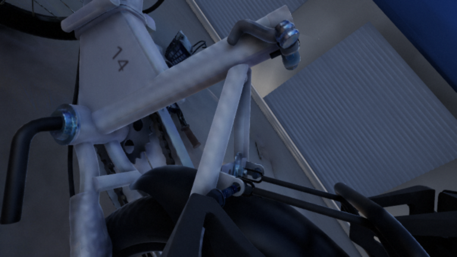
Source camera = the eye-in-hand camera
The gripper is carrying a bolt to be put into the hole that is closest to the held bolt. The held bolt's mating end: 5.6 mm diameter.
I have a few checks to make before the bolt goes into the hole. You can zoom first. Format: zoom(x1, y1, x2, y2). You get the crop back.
zoom(170, 140, 270, 240)
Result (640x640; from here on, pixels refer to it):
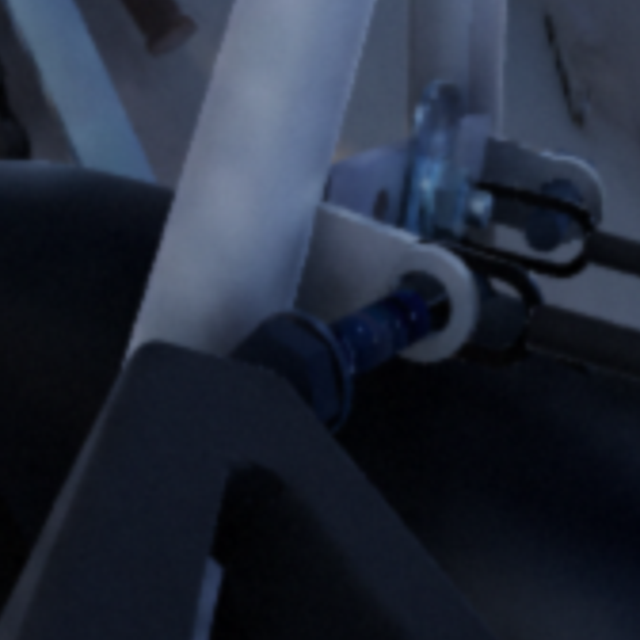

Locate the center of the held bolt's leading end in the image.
(408, 315)

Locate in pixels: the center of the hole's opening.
(419, 305)

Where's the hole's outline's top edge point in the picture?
(419, 271)

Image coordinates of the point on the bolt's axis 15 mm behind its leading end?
(316, 364)

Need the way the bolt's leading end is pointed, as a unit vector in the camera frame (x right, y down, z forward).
[0.60, -0.07, 0.80]

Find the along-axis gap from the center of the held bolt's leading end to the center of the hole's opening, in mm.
3 mm

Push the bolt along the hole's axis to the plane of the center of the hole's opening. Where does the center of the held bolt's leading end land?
(418, 307)

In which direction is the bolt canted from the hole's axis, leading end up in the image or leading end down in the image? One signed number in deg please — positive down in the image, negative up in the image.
-5.9

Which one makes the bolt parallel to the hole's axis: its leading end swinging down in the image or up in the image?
Down

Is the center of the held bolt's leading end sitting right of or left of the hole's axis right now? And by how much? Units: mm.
0 mm

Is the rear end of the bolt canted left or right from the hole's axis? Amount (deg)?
Left, 17.1 deg

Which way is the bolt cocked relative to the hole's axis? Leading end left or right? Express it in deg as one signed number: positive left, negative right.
-17.1
